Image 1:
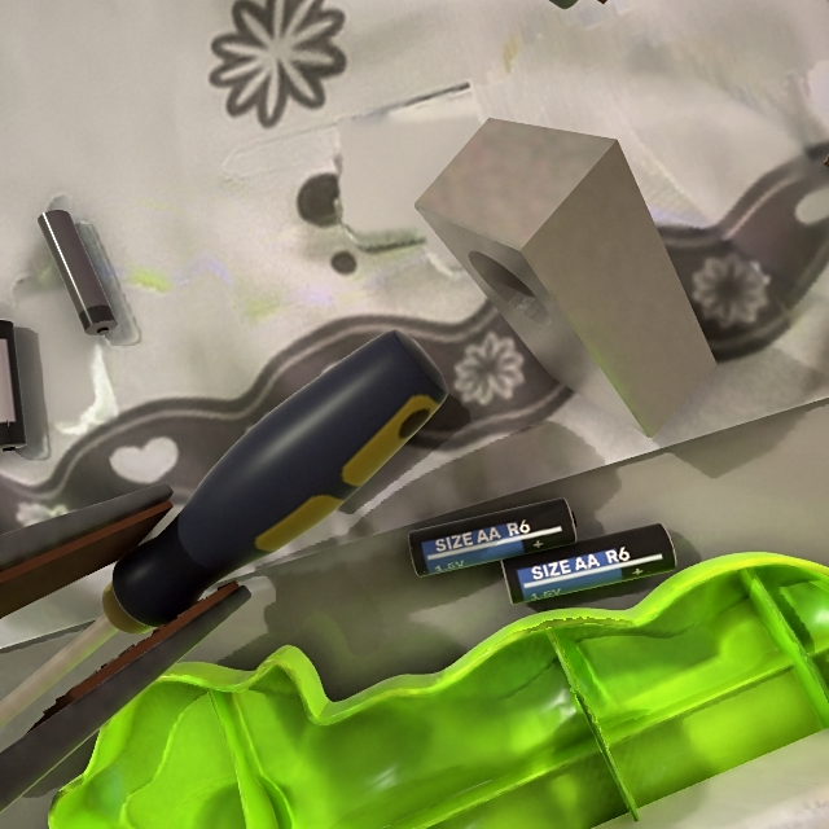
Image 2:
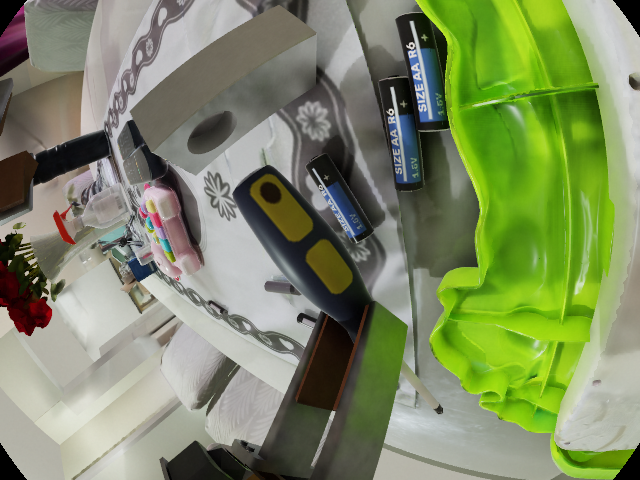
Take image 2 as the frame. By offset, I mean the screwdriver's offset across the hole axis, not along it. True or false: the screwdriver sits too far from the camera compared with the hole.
True
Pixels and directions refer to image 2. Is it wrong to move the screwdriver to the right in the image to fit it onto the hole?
Yes
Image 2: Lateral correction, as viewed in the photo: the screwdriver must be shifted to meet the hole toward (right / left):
Left
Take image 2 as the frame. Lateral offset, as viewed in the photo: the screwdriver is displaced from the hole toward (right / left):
Right
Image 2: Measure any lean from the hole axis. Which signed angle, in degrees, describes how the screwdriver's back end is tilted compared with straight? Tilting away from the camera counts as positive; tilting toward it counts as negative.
+13°
